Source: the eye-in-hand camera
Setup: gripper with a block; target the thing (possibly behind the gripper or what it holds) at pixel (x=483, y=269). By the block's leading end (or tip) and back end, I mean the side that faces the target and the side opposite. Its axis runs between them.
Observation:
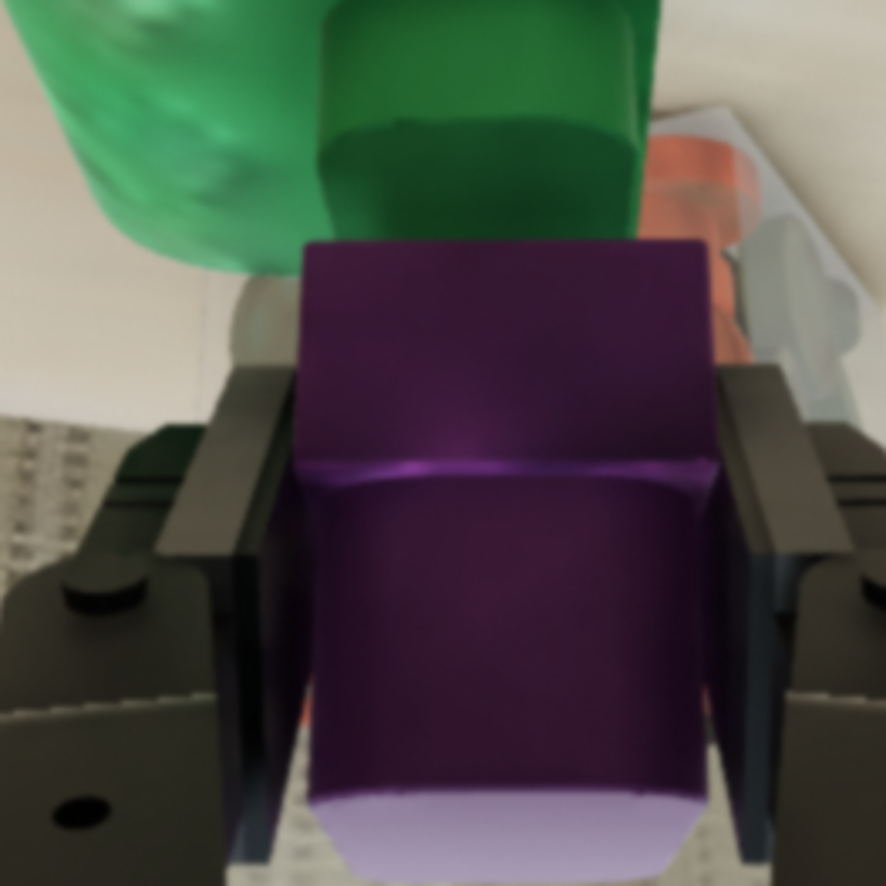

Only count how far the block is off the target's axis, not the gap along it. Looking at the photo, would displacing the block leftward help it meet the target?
Yes
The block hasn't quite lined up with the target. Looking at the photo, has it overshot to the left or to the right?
It has overshot to the right.
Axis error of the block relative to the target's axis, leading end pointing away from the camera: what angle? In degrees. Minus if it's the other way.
-1
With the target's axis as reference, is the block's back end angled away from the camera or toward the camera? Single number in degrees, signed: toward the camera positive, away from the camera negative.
-1
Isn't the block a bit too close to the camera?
Yes
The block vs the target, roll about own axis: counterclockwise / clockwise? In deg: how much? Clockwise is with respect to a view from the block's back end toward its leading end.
1 degree clockwise
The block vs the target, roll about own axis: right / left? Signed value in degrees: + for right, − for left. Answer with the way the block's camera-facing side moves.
1
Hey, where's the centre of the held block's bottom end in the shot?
[505, 380]
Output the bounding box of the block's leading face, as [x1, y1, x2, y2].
[300, 236, 710, 482]
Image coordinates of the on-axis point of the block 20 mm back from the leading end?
[507, 605]
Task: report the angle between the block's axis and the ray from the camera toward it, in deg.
71
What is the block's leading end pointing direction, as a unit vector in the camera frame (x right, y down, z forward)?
[-0.01, -0.89, 0.45]
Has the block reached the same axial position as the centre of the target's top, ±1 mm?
no
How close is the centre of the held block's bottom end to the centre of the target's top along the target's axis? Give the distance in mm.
12 mm
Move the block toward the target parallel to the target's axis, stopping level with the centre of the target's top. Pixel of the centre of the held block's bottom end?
[503, 256]
